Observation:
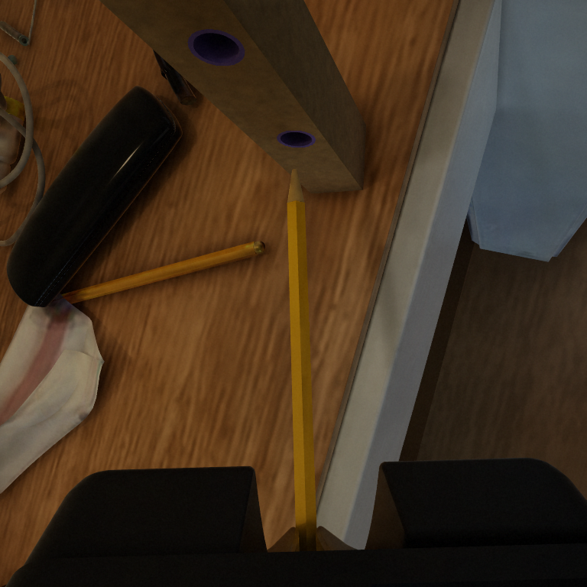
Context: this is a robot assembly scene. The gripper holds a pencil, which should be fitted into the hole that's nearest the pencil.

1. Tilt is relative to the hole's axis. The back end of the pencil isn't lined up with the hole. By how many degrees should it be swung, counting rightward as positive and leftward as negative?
-4.8°
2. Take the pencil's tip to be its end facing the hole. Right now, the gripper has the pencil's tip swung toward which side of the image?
Left
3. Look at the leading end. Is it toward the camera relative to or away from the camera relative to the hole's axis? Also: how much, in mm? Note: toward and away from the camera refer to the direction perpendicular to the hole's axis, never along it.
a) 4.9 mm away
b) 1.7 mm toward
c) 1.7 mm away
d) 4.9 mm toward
c
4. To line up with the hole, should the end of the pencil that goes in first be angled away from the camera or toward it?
toward
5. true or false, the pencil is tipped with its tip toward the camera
false
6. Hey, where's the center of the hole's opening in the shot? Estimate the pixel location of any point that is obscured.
[296, 139]
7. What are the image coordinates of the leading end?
[294, 170]
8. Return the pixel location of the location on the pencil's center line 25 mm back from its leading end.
[296, 230]
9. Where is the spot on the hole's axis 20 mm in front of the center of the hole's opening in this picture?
[293, 189]
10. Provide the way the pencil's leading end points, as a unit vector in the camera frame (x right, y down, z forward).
[-0.03, -0.97, 0.24]
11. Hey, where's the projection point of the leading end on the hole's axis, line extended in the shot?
[294, 168]
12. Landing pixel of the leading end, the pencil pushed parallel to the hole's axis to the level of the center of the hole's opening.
[296, 141]
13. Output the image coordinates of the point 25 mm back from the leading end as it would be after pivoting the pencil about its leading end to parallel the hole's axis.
[290, 233]
